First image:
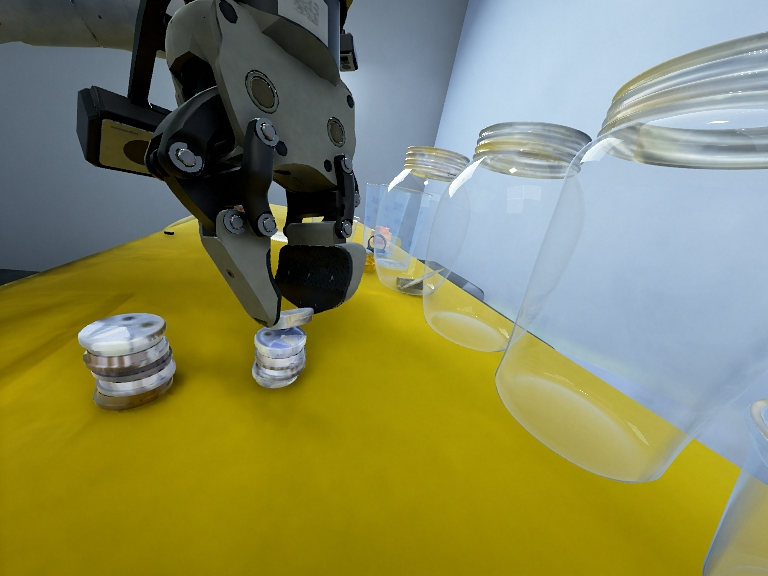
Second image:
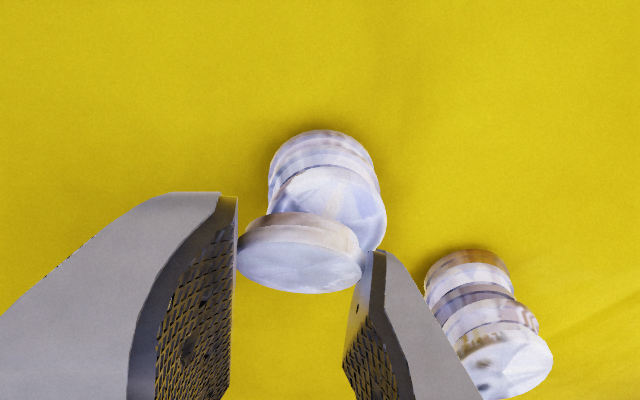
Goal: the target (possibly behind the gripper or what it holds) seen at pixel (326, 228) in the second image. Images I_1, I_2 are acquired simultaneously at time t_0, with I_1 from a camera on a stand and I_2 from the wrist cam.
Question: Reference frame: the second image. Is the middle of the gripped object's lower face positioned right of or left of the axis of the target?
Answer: Left
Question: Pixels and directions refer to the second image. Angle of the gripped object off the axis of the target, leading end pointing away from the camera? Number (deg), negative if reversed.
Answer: -23
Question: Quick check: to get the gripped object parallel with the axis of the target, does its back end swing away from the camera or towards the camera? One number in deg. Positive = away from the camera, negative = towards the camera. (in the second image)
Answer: -23
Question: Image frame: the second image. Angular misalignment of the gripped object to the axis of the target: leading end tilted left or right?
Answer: Right
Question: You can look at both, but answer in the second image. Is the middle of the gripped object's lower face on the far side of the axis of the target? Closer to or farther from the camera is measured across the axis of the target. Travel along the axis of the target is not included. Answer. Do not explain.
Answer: No
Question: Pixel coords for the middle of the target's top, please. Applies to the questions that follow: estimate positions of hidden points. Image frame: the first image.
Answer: [281, 334]
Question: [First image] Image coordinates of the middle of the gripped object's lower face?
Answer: [290, 323]
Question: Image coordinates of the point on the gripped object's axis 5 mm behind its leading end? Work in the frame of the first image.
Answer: [289, 315]
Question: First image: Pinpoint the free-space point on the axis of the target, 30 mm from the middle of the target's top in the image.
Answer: [285, 283]
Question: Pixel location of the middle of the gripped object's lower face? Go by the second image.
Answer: [301, 240]
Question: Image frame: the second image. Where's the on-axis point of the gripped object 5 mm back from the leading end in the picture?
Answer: [298, 263]
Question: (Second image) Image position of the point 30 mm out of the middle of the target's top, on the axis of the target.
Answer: [333, 346]
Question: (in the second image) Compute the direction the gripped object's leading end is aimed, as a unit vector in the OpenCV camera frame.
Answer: [0.08, -0.85, 0.53]
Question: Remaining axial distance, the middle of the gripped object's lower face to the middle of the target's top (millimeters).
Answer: 4.9 mm
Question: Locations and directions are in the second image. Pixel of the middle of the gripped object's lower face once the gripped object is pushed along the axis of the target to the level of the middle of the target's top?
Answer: [301, 225]
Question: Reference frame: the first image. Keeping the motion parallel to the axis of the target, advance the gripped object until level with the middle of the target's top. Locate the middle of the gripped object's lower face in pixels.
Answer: [290, 331]
